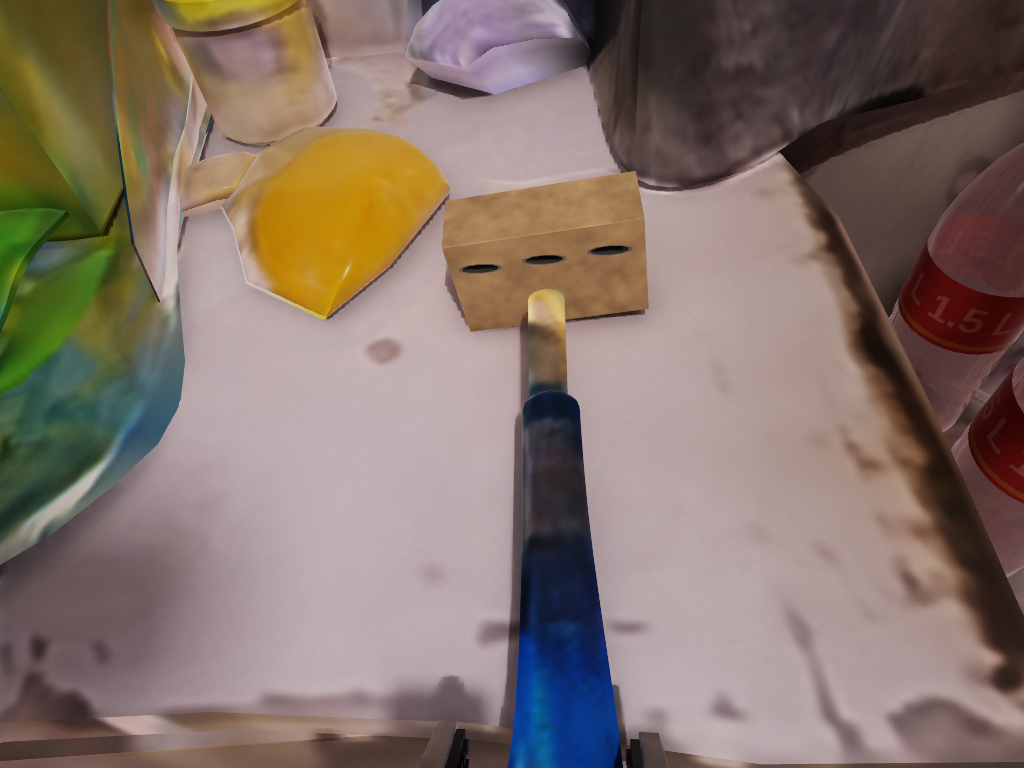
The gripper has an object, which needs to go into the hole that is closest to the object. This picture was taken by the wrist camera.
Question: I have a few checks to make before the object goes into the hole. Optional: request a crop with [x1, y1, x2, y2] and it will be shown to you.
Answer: [450, 230, 620, 400]
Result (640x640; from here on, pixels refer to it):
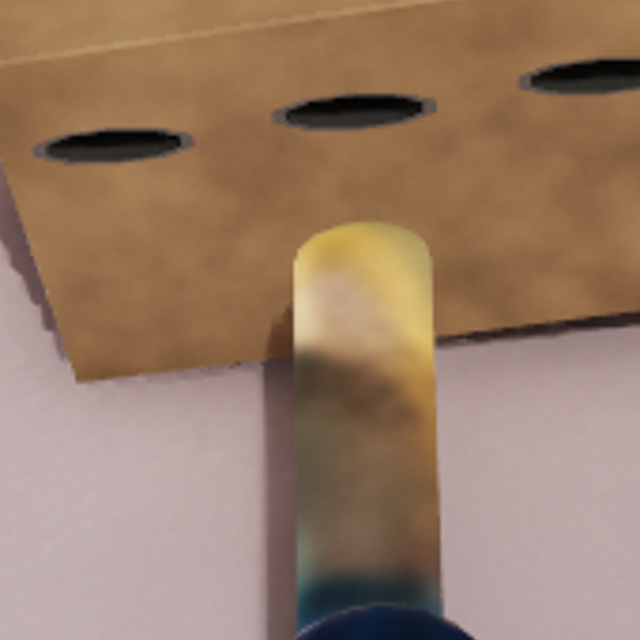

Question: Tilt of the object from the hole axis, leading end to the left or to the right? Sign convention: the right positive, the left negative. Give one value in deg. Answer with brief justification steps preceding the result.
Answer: Leading end at [361, 223]
30 mm back along its center line: [367, 465]
If it were straight, that would be at [372, 459]
The difference has a component of 4.9 px to the left
At about 11.23 px/mm, that's 4.9 / 11.23 = 0.4 mm
Its back end leans asin(0.4 / 30) = 1° that way, so its leading end points to the right
=> 1

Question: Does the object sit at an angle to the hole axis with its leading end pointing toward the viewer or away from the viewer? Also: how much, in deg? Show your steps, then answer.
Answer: Leading end at [361, 223]
30 mm back along its center line: [367, 465]
If it were straight, that would be at [372, 459]
The difference has a component of 6.4 px away from the viewer
At about 7.34 px/mm, that's 6.4 / 7.34 = 0.9 mm
Its back end leans asin(0.9 / 30) = 2° that way, so its leading end points toward the viewer
=> toward, 2°

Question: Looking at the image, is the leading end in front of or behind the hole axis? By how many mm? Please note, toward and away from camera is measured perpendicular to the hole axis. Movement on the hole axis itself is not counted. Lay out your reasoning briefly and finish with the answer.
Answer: Leading end at [361, 223], hole at [354, 111]
Gap along the axis ≈ 14.9 mm
Pushed straight in, it lands at [356, 118]
Its miss has a component of 6.6 px away from the viewer
Scale that way ≈ 7.61 px/mm
Offset = 6.6 / 7.61 = 0.9 mm
=> behind, 0.9 mm

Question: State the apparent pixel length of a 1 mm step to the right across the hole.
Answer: 10.1

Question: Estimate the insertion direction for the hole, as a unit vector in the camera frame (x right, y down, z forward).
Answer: [0.00, -0.78, 0.62]
